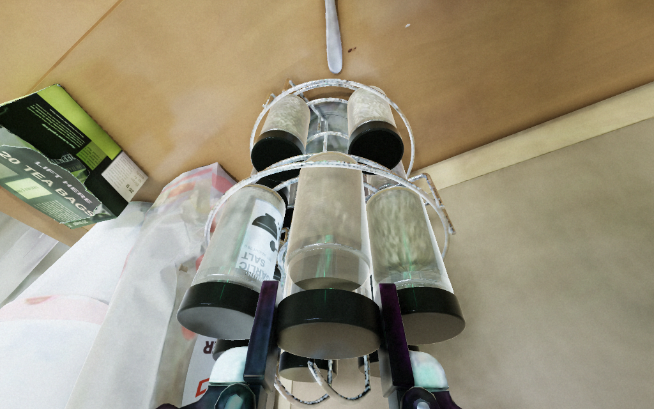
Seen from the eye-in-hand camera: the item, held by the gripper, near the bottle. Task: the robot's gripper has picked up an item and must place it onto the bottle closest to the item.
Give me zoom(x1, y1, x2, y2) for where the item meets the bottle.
zoom(240, 190, 380, 330)
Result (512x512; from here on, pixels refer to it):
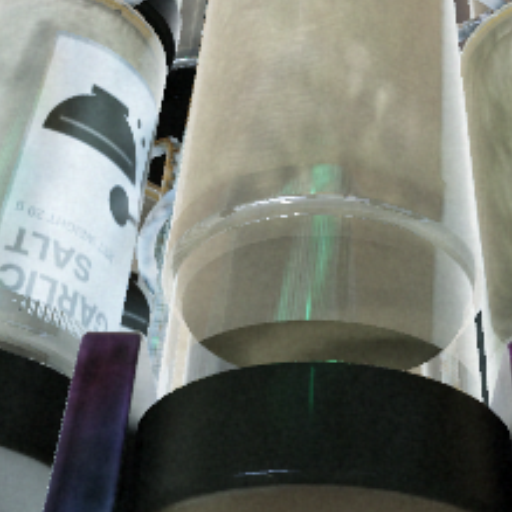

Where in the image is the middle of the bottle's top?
x=321, y=317

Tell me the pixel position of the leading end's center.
x=323, y=451

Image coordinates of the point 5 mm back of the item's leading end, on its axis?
x=322, y=494

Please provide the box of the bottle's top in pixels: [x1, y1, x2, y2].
[181, 235, 462, 385]

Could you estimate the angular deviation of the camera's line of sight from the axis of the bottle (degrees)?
59 deg

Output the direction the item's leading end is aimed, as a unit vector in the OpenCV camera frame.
[0.03, -0.70, 0.71]

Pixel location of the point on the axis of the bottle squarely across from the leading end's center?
x=318, y=443

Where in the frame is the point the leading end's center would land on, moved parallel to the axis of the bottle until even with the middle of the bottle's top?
x=326, y=326

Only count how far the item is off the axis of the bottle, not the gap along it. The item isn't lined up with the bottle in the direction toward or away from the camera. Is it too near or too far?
Too far

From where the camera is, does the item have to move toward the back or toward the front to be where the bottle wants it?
front
